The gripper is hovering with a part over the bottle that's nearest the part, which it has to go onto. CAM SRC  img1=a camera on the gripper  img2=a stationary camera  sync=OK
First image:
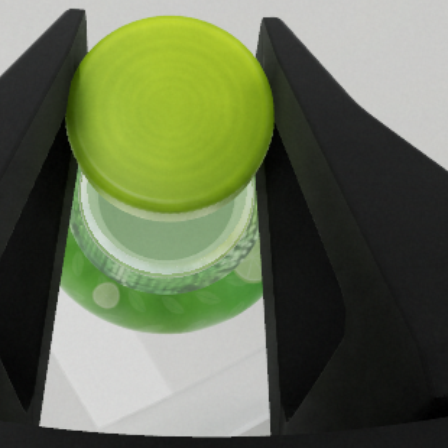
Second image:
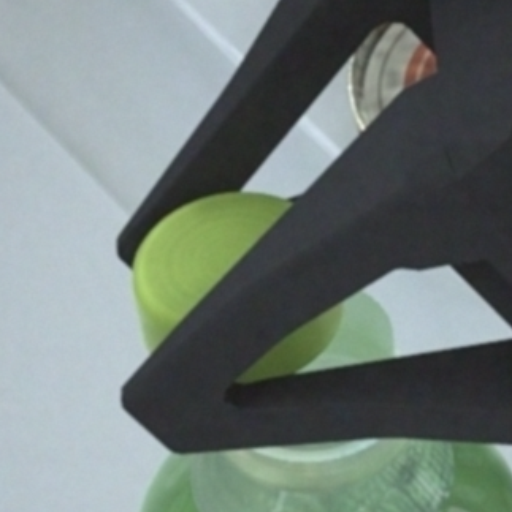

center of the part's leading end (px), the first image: (169, 126)
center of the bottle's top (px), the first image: (167, 187)
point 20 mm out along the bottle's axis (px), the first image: (167, 176)
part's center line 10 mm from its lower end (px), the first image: (170, 111)
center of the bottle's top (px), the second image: (307, 341)
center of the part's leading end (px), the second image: (242, 314)
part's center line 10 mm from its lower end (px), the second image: (232, 267)
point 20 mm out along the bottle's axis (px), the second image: (296, 247)
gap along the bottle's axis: 7.1 mm
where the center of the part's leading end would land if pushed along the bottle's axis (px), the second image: (246, 347)
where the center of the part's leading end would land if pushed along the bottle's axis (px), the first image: (169, 133)

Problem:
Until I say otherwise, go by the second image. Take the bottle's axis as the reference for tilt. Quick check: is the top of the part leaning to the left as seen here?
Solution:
Yes.

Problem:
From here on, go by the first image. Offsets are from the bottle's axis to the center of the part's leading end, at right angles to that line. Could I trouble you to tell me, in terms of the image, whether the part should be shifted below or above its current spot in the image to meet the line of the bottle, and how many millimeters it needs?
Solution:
Below, 9.1 mm

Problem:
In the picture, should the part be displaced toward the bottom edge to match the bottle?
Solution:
Yes
